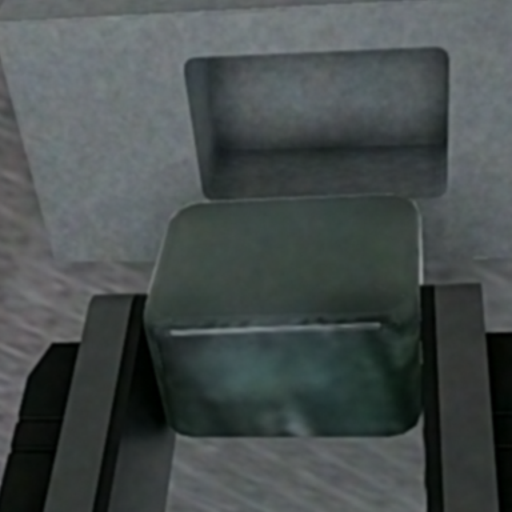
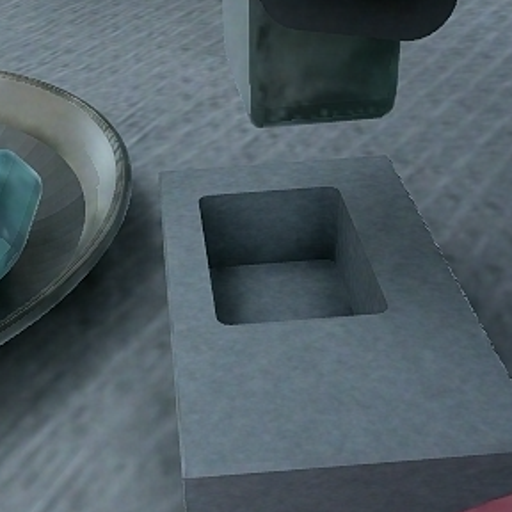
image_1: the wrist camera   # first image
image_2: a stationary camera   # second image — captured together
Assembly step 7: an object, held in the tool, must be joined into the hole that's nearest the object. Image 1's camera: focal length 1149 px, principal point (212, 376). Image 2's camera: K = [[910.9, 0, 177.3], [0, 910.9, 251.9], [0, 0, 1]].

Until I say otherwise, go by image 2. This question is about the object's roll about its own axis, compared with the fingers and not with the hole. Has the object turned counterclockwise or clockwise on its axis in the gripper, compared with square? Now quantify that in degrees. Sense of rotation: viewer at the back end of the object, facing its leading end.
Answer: Counterclockwise, 0.7 degrees
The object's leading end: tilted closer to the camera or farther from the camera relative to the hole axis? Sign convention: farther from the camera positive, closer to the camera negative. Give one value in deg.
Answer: -0.7
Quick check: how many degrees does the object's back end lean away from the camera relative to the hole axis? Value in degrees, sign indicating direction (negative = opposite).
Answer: 0.7
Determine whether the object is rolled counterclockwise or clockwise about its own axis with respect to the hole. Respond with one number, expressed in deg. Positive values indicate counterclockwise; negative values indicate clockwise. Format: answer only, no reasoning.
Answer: 1.1
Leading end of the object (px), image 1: (300, 252)
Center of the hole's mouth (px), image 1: (318, 129)
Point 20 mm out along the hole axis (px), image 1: (304, 209)
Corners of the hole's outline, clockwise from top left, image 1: (181, 57), (449, 45), (447, 197), (203, 202)
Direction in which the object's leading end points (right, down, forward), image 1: [0.14, -0.67, 0.73]
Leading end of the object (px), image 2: (301, 87)
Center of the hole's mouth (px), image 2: (284, 248)
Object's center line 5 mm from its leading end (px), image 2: (302, 52)
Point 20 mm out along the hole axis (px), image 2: (285, 131)
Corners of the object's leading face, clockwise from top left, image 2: (224, 56), (343, 46), (395, 123), (251, 136)
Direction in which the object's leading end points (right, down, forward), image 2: [0.06, 0.84, 0.53]
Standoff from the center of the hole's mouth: 27 mm
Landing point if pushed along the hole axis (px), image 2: (298, 247)
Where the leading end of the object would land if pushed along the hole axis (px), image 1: (318, 143)
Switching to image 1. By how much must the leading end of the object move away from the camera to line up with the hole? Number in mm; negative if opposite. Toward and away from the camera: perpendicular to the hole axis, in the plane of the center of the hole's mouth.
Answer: -2
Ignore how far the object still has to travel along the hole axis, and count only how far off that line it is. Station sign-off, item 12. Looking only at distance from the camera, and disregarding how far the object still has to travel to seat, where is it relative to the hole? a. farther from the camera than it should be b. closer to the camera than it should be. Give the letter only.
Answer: a
